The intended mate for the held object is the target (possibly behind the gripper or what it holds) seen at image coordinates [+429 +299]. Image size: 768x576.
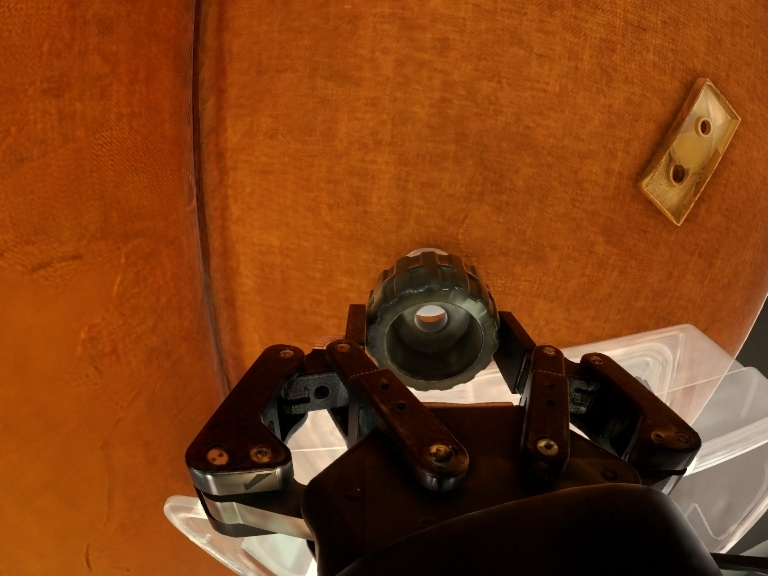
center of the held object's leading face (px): (430, 308)
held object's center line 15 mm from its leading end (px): (431, 325)
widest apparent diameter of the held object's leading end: 124 px
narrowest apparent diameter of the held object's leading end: 106 px
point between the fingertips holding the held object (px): (427, 323)
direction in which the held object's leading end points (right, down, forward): [0.05, -0.47, 0.88]
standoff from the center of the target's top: 4.7 mm
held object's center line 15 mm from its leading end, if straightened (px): (431, 325)
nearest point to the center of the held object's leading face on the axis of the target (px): (429, 304)
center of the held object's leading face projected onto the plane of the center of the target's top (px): (429, 303)
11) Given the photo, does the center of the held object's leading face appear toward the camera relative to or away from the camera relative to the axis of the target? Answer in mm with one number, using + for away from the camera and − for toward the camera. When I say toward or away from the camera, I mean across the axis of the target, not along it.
2.3
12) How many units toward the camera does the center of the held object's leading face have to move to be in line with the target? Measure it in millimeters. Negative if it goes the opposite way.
2.3
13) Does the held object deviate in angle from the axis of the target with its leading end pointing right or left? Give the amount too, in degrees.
left, 1°
